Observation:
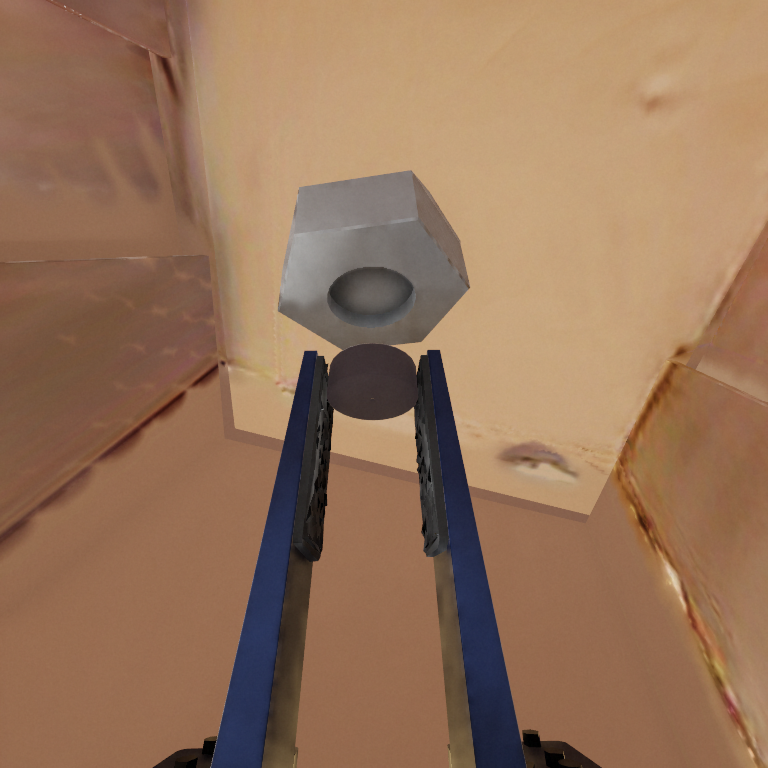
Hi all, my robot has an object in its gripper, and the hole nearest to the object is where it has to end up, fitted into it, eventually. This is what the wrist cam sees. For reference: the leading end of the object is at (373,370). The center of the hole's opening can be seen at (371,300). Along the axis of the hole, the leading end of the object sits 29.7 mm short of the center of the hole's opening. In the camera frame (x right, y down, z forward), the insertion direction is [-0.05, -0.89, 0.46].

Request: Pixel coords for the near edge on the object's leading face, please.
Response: (371,342)
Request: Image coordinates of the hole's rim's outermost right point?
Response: (415,299)
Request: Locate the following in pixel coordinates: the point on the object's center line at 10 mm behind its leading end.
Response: (372,397)
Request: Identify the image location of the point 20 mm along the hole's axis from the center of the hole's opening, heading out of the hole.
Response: (373,346)
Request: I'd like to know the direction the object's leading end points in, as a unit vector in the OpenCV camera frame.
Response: [-0.01, -0.83, 0.56]
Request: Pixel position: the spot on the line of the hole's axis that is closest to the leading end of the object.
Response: (375,371)
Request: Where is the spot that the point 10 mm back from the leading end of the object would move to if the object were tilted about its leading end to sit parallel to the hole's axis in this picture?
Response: (374,398)
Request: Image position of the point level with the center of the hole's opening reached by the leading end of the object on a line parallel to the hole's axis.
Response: (370,300)
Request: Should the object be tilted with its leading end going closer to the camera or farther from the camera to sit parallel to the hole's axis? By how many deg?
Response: Closer, 7 degrees
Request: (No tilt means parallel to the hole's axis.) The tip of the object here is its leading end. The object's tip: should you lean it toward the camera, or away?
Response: toward
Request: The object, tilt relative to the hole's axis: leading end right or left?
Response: Right
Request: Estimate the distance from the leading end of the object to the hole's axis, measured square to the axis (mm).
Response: 0.7 mm
